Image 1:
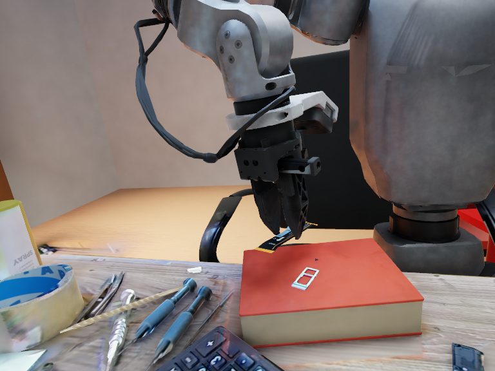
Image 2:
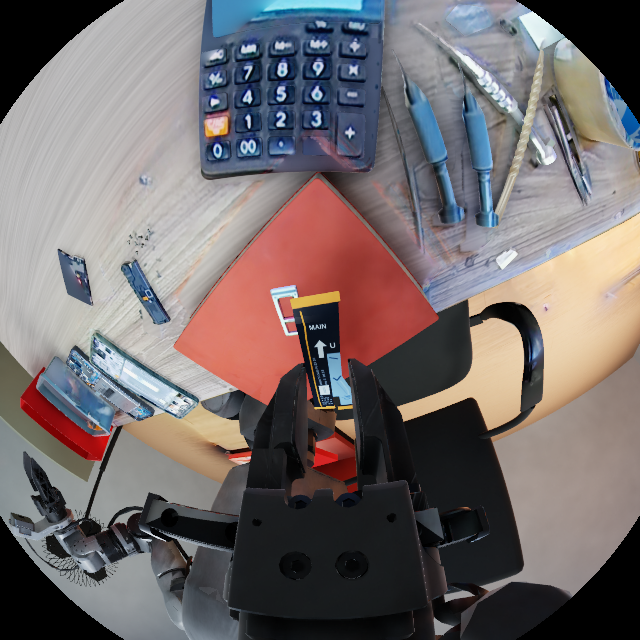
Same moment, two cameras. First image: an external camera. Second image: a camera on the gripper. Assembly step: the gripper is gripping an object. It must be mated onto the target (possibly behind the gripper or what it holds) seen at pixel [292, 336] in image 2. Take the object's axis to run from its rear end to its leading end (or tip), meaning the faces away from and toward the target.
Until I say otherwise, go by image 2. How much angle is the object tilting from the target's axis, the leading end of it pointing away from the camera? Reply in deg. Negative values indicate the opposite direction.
-5
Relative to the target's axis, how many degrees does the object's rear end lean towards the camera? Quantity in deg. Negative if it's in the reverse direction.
-5
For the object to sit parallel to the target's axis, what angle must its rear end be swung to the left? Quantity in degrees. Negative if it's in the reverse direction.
1
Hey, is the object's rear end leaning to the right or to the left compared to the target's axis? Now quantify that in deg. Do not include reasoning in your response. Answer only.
right, 1 deg
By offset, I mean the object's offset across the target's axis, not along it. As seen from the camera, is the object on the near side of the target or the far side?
near
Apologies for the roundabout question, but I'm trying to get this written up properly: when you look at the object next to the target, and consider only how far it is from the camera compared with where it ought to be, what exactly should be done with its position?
Move it farther from the camera
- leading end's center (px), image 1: [289, 235]
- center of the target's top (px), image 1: [316, 269]
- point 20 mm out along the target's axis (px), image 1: [316, 252]
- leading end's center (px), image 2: [324, 368]
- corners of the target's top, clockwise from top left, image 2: [317, 175], [442, 318], [283, 414], [171, 348]
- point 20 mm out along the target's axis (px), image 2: [289, 358]
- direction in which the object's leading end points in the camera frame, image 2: [0.00, -0.69, 0.73]
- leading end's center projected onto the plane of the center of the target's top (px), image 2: [324, 317]
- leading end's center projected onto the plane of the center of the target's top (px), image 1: [292, 270]
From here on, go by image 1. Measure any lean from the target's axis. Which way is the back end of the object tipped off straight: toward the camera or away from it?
The back end is tipped away from the camera.
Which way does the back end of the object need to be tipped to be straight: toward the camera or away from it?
The back end needs to be tipped toward the camera.
